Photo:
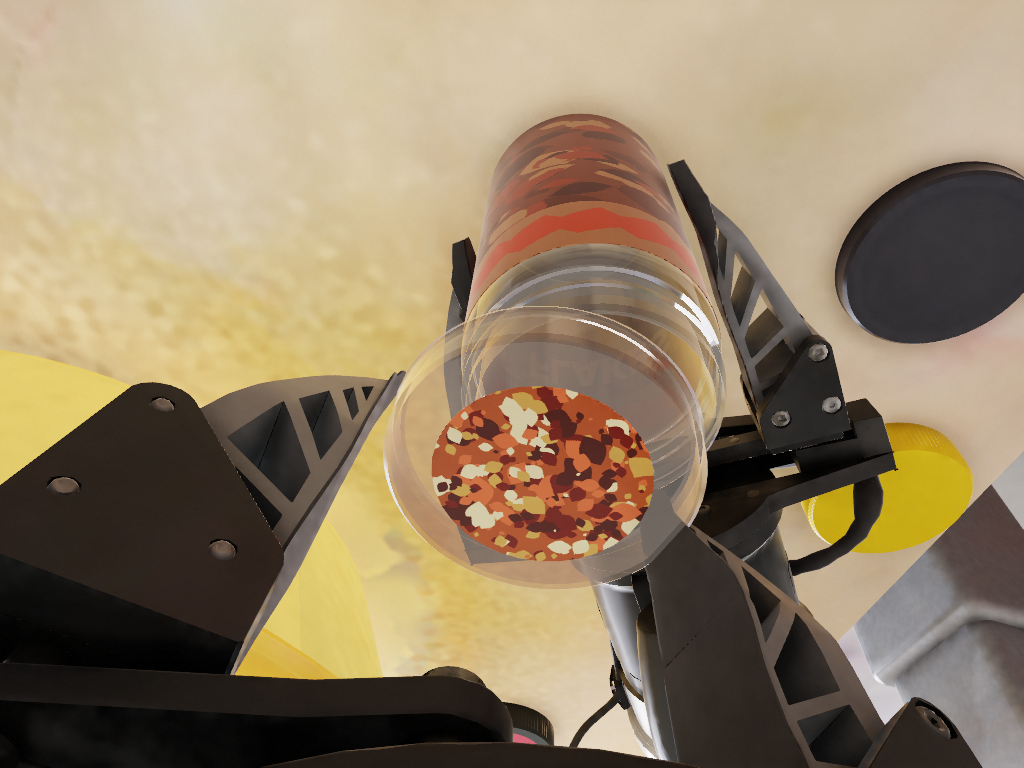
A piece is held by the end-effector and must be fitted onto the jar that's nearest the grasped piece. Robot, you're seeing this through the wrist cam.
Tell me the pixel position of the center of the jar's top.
[593, 417]

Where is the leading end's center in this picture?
[545, 444]

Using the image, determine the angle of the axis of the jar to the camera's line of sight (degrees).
40

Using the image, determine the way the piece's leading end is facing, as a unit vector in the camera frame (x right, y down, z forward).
[0.11, -0.52, 0.85]

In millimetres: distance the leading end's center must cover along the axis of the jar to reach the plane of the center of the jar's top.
10.2 mm

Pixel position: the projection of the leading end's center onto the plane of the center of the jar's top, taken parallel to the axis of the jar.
[545, 413]

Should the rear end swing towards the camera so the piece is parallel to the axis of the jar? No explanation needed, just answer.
No

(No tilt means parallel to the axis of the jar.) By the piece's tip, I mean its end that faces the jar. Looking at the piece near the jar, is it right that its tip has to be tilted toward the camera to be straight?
Yes

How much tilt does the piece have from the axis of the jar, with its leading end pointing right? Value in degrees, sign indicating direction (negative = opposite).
3

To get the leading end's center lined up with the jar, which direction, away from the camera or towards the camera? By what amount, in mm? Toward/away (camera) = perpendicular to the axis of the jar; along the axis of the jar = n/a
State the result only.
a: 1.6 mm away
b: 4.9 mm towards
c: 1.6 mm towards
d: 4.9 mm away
a

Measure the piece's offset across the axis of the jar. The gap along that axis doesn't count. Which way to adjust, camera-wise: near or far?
Far.

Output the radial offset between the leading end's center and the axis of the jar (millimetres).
10.9
